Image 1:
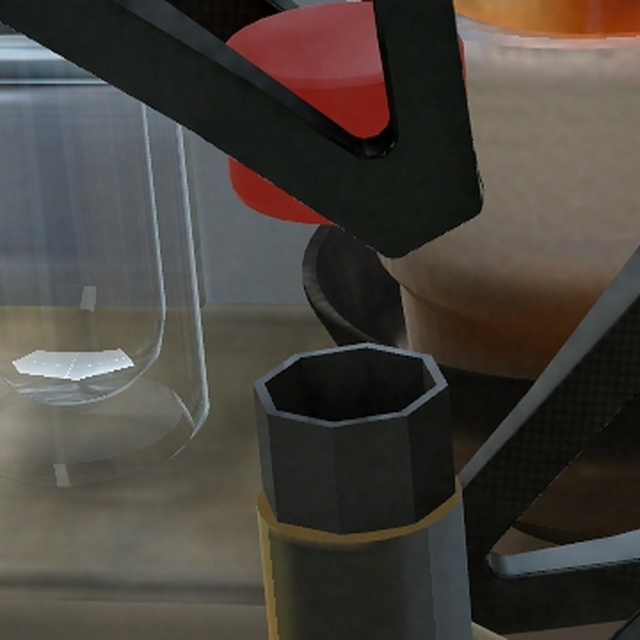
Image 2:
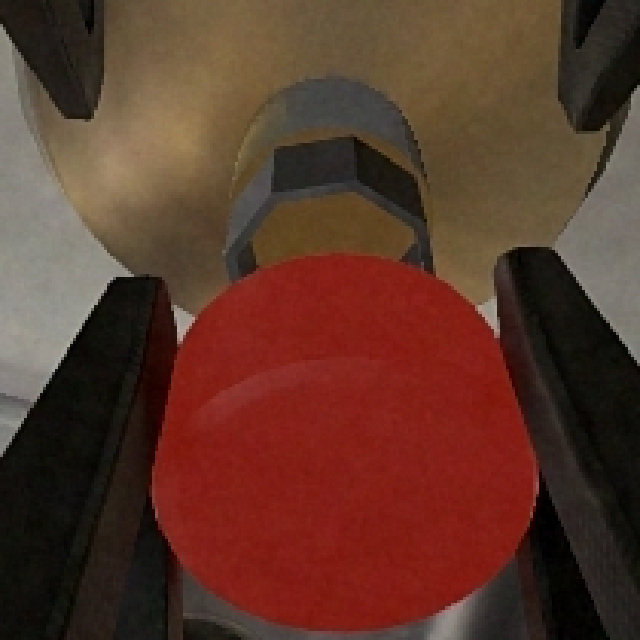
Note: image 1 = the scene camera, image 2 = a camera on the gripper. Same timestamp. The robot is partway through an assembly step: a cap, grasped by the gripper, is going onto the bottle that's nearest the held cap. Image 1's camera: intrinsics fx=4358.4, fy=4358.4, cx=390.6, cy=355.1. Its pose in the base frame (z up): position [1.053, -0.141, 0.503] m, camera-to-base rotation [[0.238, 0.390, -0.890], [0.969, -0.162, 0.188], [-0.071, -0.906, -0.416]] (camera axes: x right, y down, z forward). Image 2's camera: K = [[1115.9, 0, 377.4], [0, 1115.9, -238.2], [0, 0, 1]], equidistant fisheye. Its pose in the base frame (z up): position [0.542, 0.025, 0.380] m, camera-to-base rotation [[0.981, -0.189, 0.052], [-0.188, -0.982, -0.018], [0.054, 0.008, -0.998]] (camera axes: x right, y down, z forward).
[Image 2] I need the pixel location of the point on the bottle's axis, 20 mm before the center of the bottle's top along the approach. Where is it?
(335, 360)

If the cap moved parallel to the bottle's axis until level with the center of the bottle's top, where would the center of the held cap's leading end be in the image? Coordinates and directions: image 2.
(333, 259)

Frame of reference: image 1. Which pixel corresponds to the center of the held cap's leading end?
(352, 181)

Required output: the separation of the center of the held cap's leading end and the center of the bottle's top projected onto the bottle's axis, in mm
29.3

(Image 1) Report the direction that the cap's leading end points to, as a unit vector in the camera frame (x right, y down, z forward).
[0.08, 0.90, 0.42]

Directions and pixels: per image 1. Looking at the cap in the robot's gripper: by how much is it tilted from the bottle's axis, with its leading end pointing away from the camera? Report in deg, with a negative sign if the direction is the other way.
+1

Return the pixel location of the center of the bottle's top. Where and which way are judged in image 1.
(349, 384)

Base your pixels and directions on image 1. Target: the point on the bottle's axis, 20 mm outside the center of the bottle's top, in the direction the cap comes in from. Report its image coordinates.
(338, 247)

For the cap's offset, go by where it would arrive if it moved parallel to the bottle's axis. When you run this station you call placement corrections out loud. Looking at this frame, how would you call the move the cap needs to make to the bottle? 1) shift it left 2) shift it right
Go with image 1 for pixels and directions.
1

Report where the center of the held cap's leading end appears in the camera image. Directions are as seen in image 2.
(339, 387)

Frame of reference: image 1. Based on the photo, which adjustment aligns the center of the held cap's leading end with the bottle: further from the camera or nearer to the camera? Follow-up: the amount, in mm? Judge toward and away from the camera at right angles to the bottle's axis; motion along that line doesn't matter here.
0.1 mm further

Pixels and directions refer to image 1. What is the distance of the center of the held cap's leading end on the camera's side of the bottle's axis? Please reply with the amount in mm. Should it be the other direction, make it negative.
+0.1

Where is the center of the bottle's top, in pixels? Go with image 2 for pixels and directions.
(332, 277)

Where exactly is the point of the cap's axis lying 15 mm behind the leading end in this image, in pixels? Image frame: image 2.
(344, 477)

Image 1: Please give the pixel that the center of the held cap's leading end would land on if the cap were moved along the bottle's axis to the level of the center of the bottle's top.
(368, 382)

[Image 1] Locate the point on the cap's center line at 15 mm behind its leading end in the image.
(342, 75)
